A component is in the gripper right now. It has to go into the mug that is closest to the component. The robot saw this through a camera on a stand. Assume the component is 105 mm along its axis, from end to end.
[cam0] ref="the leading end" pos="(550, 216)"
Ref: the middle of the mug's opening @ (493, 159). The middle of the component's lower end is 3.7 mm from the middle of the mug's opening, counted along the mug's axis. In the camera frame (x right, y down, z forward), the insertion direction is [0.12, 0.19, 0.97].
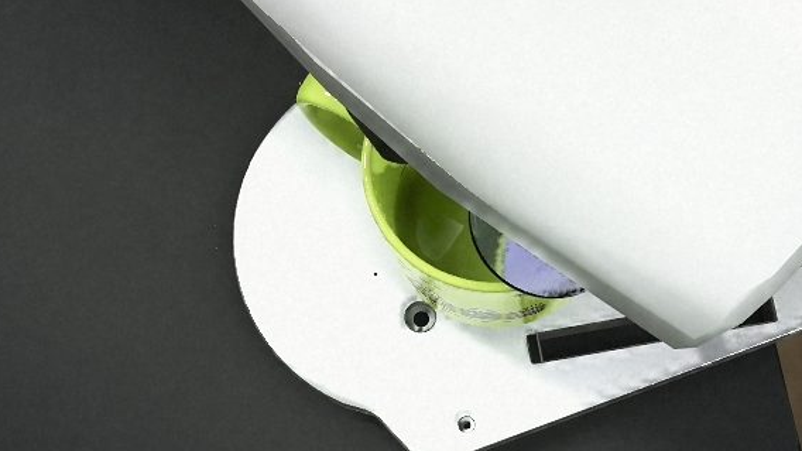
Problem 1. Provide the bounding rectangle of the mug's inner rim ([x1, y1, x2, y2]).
[370, 41, 620, 281]
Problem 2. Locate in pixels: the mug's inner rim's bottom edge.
(496, 283)
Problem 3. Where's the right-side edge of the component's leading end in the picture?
(632, 216)
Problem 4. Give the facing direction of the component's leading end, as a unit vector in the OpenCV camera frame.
[-0.01, 0.13, 0.99]
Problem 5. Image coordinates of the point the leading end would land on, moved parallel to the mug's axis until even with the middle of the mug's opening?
(549, 219)
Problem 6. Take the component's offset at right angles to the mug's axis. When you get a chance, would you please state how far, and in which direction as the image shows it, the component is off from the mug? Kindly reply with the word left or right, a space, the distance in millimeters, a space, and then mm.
right 17 mm
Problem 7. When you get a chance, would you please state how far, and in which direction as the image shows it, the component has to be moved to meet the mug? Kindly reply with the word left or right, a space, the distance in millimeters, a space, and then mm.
left 17 mm
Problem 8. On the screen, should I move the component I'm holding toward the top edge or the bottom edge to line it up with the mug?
top
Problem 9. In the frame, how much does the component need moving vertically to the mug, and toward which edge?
20 mm, toward the top edge
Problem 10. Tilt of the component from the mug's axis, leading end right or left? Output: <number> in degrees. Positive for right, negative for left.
-7
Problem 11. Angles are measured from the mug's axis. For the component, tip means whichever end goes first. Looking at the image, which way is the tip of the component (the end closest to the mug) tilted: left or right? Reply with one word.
left
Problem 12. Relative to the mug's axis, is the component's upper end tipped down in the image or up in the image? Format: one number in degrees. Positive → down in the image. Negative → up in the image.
4
